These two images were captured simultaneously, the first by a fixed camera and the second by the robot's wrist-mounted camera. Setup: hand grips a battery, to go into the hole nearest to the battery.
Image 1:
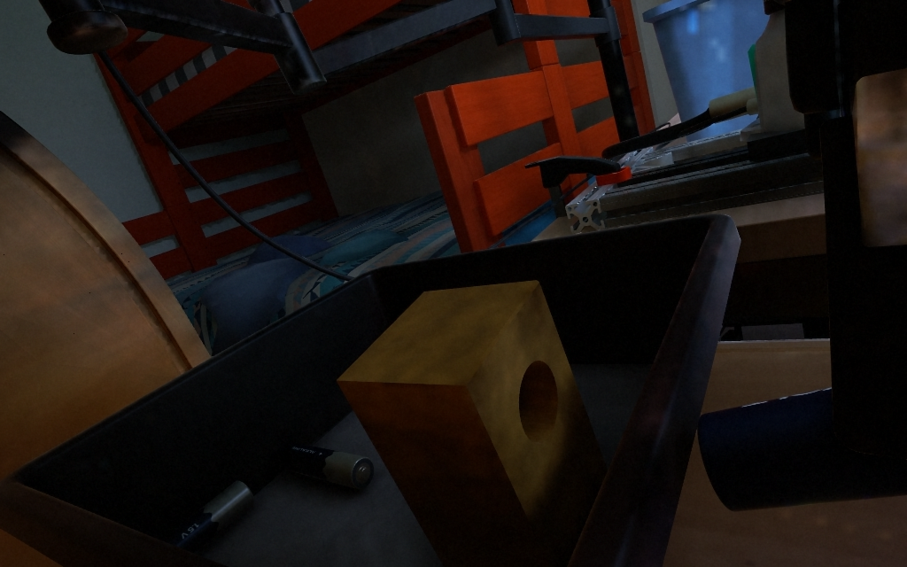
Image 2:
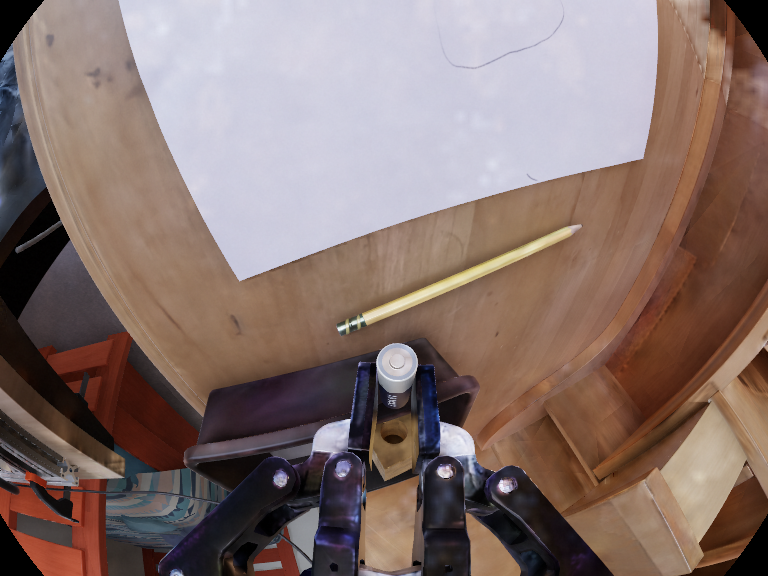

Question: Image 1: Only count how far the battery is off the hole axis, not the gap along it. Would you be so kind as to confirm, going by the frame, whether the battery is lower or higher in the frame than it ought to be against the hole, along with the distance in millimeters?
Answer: Lower, 7.2 mm

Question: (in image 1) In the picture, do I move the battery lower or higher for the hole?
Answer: Move it higher in the picture.

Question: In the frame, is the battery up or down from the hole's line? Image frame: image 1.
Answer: It's down from the line in the frame.

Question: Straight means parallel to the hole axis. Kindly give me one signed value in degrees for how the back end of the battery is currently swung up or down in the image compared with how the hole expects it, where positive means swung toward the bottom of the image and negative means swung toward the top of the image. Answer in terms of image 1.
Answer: -15°

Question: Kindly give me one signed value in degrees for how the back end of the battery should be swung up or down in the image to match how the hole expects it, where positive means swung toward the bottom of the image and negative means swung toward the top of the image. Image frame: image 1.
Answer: +15°

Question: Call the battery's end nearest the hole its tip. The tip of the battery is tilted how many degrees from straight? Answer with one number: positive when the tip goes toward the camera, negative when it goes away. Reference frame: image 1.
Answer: -4°

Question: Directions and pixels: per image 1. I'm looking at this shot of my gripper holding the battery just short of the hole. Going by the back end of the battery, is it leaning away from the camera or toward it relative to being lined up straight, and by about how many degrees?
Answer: Toward the camera, 4°

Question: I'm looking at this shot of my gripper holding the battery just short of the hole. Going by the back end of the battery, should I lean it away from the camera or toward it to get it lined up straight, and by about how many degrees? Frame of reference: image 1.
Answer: Away from the camera, 4°

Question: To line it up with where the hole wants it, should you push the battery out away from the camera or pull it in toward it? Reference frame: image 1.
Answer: Pull in
